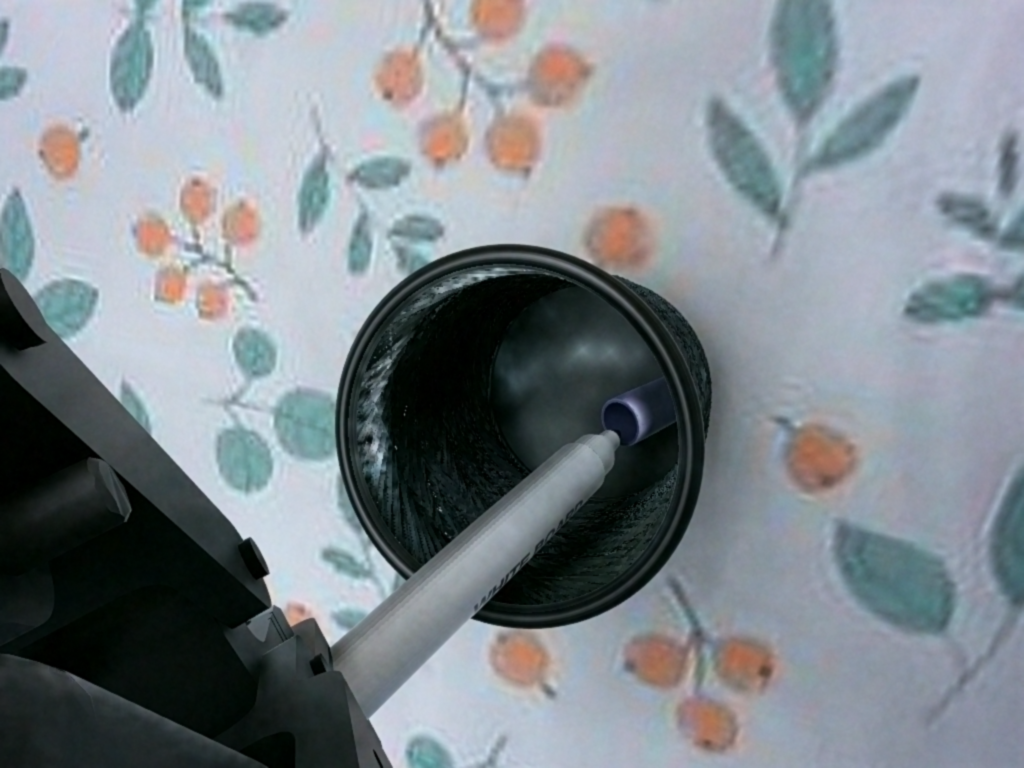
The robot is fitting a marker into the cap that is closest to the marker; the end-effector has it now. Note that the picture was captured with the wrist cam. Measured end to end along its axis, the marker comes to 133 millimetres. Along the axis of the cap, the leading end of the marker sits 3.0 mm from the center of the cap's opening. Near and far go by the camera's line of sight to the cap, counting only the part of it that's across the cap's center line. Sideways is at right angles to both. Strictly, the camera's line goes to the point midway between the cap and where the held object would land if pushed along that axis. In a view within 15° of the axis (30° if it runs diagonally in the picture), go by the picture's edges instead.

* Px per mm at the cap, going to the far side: 2.2
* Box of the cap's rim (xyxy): [603, 402, 637, 443]
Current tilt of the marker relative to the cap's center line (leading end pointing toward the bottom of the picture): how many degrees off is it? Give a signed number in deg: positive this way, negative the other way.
-9
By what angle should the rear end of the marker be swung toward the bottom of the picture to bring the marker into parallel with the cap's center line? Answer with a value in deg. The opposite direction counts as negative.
-9
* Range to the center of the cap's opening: 22.5 cm
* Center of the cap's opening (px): (619, 422)
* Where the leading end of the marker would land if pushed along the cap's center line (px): (624, 429)
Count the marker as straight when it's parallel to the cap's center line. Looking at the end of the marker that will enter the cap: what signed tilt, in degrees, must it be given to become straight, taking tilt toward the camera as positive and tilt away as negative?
13°
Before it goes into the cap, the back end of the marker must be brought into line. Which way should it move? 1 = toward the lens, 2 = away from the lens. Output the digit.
2
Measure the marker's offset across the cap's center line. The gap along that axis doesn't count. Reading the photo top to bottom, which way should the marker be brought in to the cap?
Toward the top
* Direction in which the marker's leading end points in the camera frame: [0.53, -0.33, 0.78]
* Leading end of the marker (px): (618, 432)
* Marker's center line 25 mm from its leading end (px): (582, 466)
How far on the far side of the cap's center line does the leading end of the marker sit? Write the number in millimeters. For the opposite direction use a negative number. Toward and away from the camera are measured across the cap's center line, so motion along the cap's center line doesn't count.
-0.6
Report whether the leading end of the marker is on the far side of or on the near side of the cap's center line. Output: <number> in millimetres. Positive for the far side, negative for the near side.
-0.6
